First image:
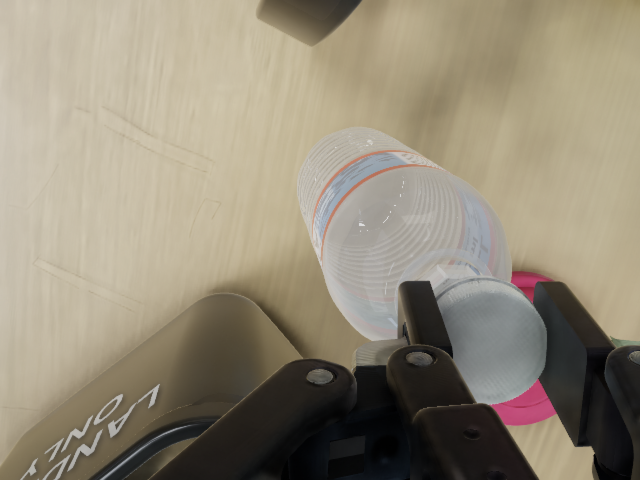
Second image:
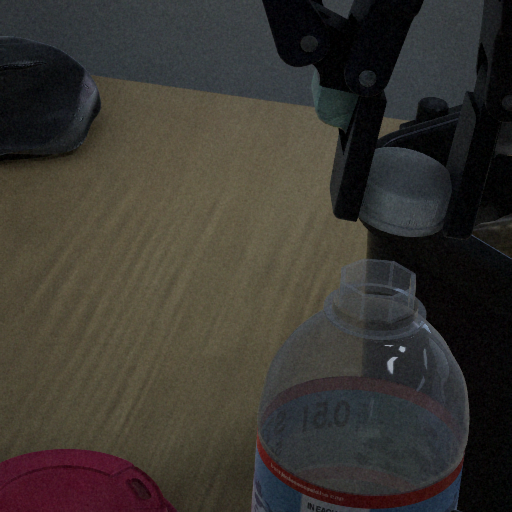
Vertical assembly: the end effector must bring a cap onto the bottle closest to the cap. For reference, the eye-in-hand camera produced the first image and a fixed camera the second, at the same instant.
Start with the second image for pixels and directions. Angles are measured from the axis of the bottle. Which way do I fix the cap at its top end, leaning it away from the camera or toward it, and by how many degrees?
Away from the camera, 4°

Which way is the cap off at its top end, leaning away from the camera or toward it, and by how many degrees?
Toward the camera, 4°

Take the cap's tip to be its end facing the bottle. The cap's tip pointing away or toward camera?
away

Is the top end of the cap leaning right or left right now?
Right

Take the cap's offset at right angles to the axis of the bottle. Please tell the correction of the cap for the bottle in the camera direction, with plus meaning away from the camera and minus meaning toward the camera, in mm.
+4.5 mm

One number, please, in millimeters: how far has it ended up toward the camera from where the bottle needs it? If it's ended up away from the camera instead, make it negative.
+4.5 mm

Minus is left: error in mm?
3.2 mm

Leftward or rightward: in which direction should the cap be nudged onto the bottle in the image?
Leftward

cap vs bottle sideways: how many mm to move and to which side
3.2 mm, left
